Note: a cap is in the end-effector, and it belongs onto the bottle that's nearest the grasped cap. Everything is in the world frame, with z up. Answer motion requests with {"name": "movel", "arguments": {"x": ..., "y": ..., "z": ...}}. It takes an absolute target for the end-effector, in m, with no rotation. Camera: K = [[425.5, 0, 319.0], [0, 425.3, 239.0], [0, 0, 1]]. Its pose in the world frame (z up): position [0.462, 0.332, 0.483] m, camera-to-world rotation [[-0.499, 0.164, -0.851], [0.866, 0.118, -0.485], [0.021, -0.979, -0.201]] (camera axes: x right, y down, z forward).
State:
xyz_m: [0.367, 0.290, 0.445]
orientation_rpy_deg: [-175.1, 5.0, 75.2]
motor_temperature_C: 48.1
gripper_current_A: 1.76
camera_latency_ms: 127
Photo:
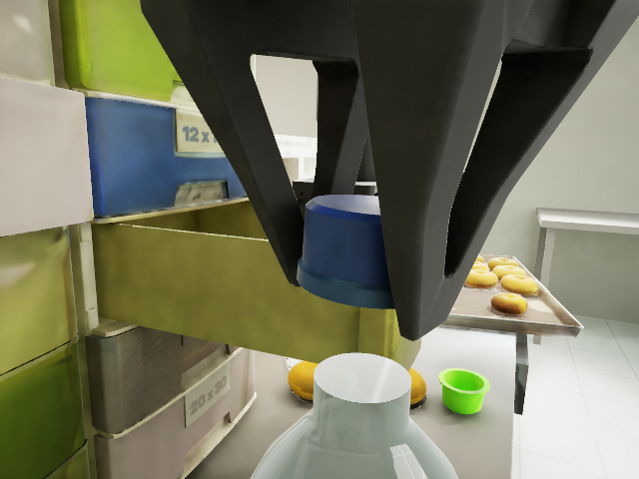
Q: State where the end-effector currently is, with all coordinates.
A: [0.367, 0.290, 0.445]

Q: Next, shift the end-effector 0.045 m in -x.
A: {"name": "movel", "arguments": {"x": 0.322, "y": 0.290, "z": 0.445}}
